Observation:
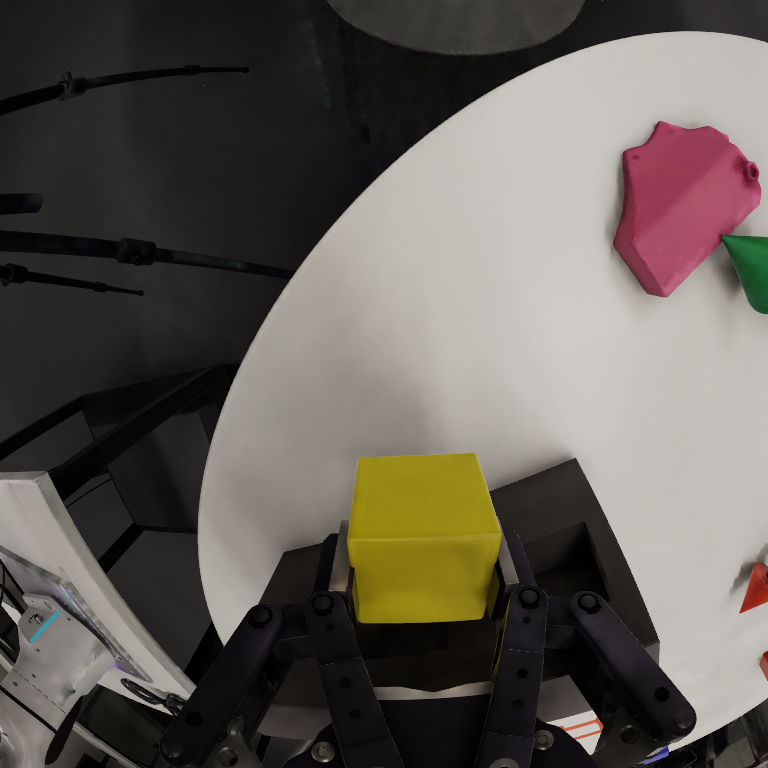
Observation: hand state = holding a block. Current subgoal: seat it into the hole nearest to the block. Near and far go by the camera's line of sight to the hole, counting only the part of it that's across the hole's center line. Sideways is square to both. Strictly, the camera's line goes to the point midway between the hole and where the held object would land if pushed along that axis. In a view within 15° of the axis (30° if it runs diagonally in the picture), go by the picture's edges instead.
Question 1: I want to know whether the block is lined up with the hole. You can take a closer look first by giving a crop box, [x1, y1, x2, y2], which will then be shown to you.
[280, 408, 640, 768]
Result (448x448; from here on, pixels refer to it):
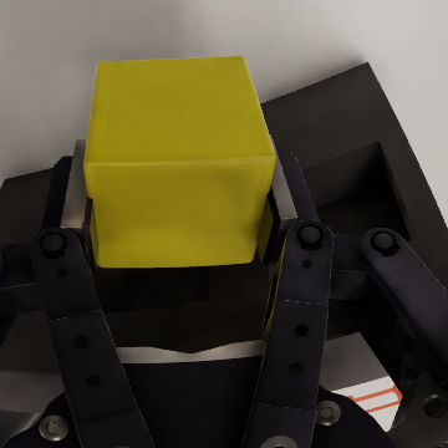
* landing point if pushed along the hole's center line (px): (200, 252)
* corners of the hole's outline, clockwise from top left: (106, 222), (211, 197), (208, 298), (83, 315)
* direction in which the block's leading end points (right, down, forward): [0.04, 0.92, 0.39]
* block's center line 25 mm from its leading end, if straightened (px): (141, 164)
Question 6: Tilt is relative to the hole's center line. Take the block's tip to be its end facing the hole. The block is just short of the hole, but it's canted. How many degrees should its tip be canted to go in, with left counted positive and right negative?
-20.1°
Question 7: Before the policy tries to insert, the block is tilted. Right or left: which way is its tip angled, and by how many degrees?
Left, 20.1 degrees
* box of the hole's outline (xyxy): [83, 197, 211, 315]
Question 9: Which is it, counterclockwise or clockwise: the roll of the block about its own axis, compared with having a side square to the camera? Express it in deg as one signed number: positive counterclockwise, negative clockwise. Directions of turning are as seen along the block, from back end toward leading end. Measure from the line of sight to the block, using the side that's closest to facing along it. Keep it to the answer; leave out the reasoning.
3.7
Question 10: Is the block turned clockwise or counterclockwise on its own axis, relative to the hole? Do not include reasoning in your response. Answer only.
counterclockwise
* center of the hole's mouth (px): (150, 256)
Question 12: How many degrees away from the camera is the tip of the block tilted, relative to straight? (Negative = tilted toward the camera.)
16.5°
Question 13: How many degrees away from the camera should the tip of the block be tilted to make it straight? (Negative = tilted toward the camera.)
-16.5°
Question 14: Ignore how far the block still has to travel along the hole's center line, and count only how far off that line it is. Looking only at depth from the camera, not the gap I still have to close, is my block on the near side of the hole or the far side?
It's on the near side.
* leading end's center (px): (172, 212)
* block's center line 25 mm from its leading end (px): (174, 163)
